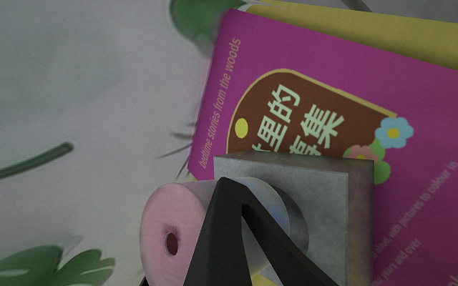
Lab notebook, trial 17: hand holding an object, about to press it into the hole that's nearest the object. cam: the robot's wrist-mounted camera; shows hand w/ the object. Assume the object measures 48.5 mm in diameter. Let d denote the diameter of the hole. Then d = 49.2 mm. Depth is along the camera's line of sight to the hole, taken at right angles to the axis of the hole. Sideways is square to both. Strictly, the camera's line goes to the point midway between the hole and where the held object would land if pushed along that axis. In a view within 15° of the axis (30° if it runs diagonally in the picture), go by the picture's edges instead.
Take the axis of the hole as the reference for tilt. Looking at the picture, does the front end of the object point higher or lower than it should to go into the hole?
lower
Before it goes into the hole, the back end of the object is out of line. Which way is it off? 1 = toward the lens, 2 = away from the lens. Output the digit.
1
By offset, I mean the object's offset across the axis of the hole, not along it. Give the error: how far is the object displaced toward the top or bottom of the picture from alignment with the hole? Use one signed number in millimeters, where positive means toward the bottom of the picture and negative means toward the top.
-7 mm
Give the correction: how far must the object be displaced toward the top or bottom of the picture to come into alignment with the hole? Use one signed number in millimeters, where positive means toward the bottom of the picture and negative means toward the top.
+7 mm
